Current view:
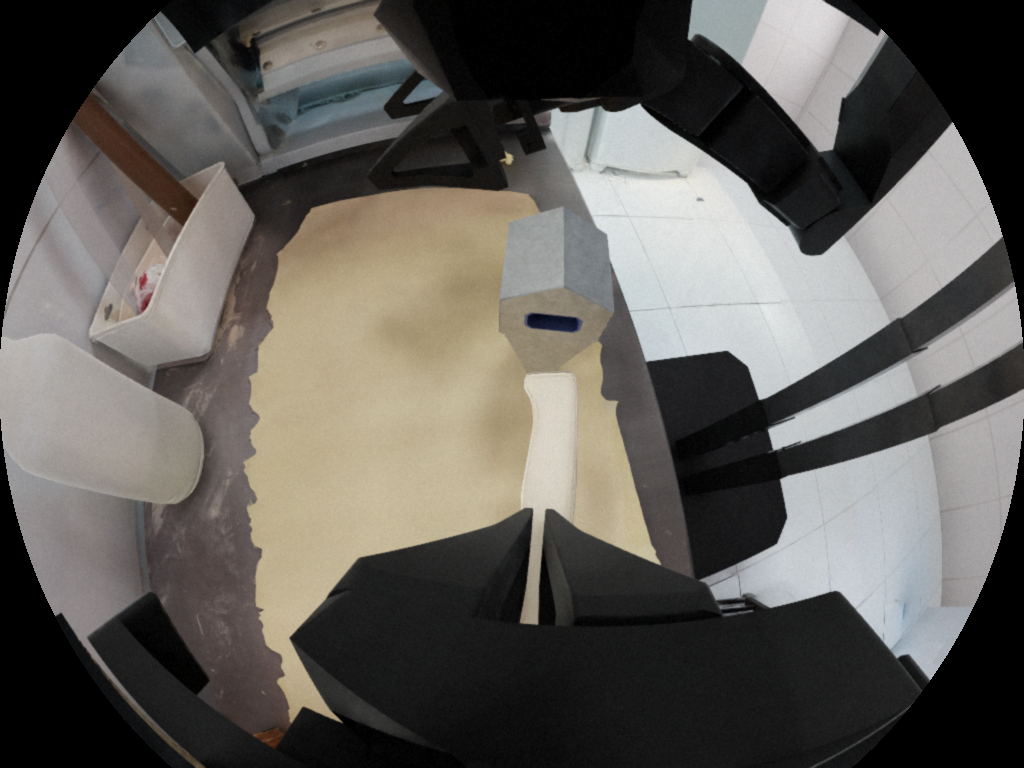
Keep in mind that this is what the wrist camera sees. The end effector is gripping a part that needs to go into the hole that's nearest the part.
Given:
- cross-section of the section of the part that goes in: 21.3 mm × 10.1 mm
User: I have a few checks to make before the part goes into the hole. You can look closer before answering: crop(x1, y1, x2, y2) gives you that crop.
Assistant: crop(380, 240, 760, 620)
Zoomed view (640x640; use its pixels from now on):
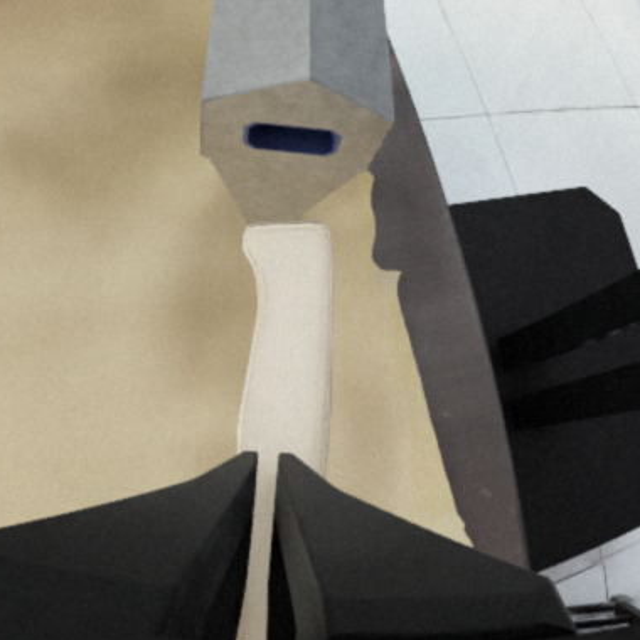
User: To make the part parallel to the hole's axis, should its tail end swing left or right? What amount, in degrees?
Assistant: 0.2° right
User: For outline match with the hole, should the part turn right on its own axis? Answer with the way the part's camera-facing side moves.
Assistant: Yes
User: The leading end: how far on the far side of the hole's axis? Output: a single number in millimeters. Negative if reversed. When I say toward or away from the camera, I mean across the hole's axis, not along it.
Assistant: -3
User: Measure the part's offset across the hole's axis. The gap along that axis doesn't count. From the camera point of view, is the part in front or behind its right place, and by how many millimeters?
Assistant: In front, 3 mm
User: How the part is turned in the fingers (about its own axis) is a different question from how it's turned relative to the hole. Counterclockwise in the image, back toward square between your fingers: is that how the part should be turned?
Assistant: No
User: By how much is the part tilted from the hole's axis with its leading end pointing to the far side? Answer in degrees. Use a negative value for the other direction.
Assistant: 6.5
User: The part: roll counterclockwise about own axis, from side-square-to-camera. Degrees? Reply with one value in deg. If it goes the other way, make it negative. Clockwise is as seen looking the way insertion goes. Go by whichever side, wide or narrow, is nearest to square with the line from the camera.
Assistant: 9.9
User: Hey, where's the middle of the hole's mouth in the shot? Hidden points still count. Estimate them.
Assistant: [291, 139]
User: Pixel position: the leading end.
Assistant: [289, 227]
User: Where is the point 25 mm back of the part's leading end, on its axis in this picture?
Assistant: [284, 324]
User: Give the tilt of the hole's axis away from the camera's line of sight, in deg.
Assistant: 59.4
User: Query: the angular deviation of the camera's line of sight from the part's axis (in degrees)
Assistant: 61.3
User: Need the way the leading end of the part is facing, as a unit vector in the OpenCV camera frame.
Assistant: [0.09, -0.89, 0.45]
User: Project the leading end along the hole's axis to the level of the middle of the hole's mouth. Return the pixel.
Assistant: [292, 133]
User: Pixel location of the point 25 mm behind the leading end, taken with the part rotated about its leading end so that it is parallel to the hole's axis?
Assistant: [284, 328]
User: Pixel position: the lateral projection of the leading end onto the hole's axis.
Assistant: [288, 232]
